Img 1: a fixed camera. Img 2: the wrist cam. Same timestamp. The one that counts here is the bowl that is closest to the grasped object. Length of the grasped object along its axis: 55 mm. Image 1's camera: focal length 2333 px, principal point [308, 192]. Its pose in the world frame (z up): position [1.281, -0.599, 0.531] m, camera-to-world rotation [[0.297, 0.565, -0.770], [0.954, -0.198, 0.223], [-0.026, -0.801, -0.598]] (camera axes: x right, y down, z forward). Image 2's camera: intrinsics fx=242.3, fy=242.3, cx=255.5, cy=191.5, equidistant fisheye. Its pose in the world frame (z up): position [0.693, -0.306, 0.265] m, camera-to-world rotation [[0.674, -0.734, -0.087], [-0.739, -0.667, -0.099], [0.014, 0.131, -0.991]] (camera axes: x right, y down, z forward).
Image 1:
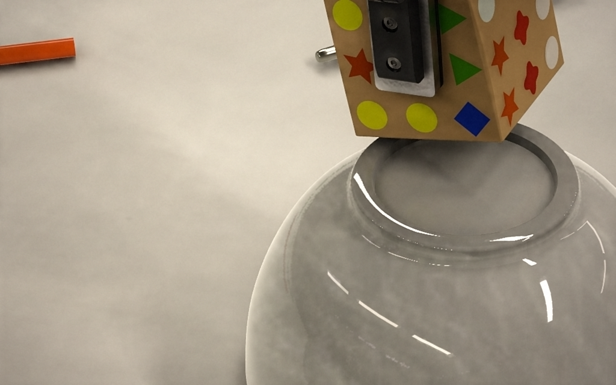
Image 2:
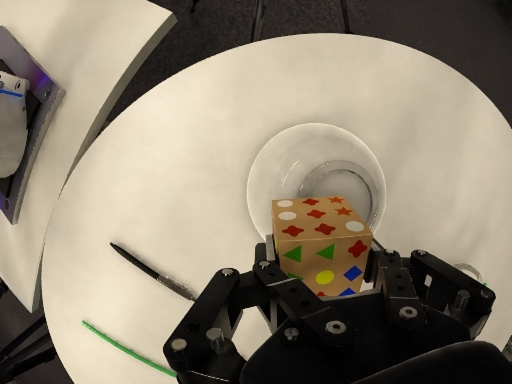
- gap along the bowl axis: 10.4 mm
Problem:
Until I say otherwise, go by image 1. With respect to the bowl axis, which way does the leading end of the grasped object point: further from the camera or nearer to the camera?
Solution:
nearer
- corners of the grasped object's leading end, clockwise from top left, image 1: [424, 61], [566, 63], [503, 144], [356, 140]
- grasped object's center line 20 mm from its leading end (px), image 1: [449, 48]
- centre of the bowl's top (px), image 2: [339, 205]
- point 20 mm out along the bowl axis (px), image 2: [348, 210]
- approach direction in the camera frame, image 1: [0.03, 0.80, 0.60]
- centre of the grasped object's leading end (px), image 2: [307, 229]
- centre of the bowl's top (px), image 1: [464, 185]
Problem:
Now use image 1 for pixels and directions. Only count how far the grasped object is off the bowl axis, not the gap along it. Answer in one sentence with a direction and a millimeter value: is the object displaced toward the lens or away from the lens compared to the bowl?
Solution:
It is displaced 32.8 mm away from the lens.
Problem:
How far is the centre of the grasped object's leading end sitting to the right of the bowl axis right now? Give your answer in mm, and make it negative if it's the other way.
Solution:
-1.2
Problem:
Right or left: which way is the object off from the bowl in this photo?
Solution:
It's off to the left.
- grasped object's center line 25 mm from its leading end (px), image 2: [313, 248]
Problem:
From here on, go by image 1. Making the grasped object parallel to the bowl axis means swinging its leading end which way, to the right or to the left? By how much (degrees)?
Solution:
13 degrees left
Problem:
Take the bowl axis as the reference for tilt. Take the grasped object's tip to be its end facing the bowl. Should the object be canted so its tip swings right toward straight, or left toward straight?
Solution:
Left
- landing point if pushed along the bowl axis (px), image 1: [461, 127]
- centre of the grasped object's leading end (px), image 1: [462, 101]
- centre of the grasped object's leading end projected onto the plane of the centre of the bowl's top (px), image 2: [304, 225]
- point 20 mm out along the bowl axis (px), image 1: [465, 135]
